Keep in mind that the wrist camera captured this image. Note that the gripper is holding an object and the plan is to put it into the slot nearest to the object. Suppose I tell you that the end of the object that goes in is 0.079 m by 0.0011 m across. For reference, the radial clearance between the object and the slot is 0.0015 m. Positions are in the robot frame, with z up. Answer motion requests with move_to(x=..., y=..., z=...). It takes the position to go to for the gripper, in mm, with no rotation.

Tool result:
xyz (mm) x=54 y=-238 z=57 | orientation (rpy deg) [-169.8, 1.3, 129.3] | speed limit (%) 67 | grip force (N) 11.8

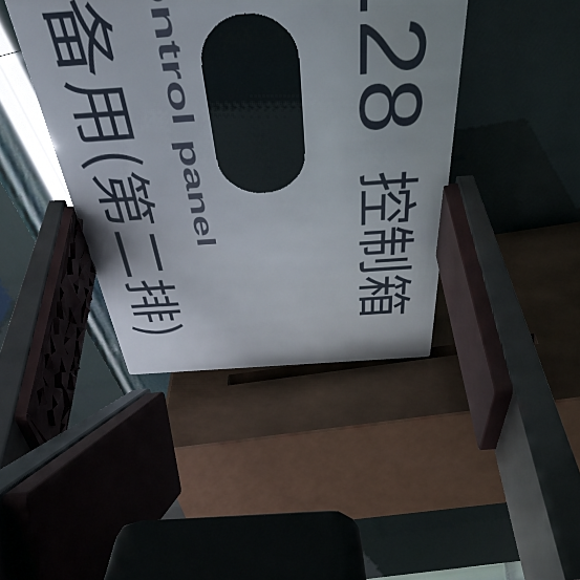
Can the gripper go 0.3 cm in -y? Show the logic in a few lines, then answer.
Now at x=54 y=-238 z=57
Move by x=0 y=-3 z=0
x: 54 + 0 = 54
y: -238 - 3 = -241
z: 57 + 0 = 57
Answer: move_to(x=54, y=-241, z=57)
